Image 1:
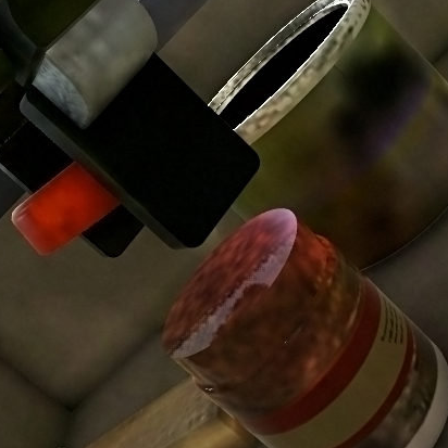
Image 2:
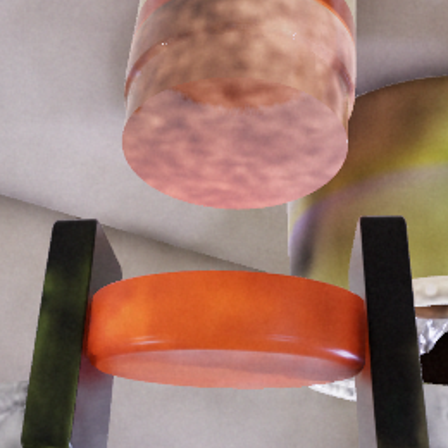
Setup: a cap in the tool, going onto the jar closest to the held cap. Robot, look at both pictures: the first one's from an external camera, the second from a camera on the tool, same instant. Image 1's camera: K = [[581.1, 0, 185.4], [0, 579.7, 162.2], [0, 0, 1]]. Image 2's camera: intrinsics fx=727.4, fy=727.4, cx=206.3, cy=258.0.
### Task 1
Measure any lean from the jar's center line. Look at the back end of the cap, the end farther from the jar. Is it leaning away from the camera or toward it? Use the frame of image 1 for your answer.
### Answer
Away
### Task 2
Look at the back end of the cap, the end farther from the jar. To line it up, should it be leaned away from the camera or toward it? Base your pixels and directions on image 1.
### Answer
Toward it
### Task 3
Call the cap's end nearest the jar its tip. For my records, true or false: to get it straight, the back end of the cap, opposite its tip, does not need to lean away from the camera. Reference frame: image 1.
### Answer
True
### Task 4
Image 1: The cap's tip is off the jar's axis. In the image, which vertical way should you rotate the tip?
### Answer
Up
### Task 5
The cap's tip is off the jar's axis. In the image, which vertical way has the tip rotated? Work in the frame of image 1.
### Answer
Down
